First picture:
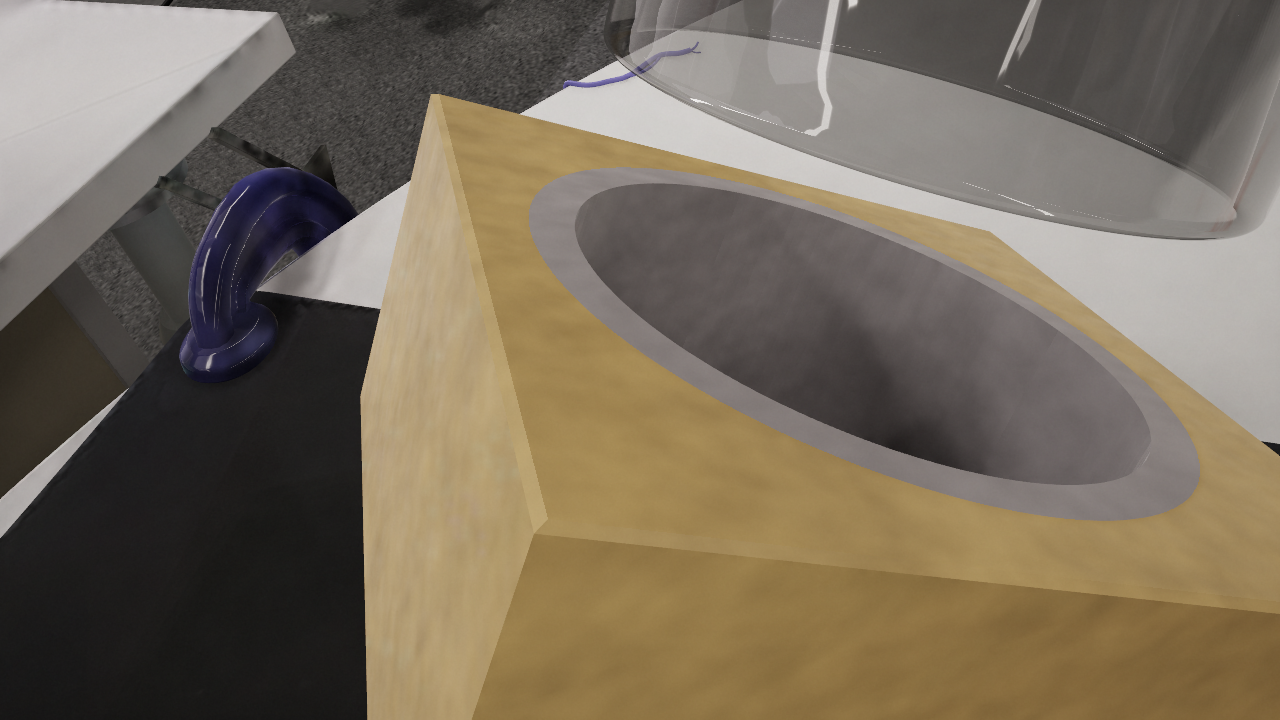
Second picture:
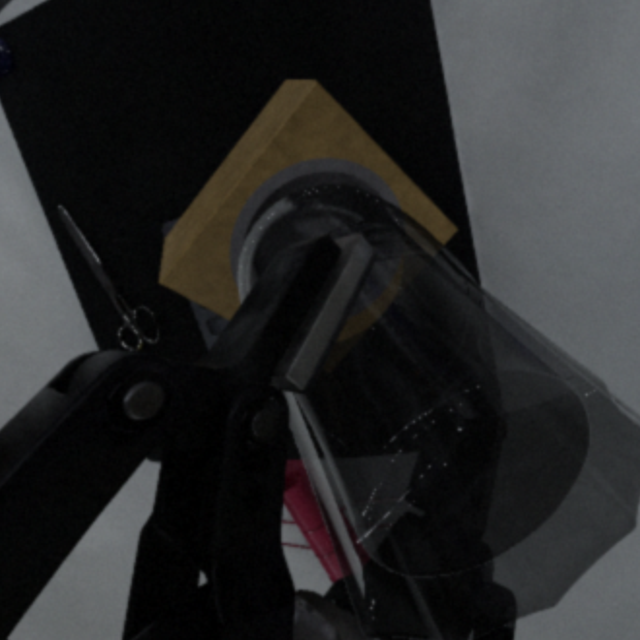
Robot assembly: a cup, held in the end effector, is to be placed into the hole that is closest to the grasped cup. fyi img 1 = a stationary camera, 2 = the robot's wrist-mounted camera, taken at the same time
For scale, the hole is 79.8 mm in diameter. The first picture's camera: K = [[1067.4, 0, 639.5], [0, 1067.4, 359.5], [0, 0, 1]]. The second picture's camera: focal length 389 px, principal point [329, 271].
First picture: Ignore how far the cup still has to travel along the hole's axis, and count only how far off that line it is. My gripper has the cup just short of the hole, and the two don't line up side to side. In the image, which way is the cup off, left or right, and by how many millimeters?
Left, 3 mm
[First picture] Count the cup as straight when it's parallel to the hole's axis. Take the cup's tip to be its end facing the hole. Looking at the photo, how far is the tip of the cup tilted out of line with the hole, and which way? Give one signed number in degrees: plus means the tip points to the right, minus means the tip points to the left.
5°
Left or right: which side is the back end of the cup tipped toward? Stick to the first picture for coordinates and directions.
Left
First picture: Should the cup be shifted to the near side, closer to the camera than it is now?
No
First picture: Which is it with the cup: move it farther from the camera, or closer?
Move it farther from the camera, 5 mm.
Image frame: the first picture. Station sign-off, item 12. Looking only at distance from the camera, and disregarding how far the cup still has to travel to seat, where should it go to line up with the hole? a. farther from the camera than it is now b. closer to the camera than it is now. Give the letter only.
a
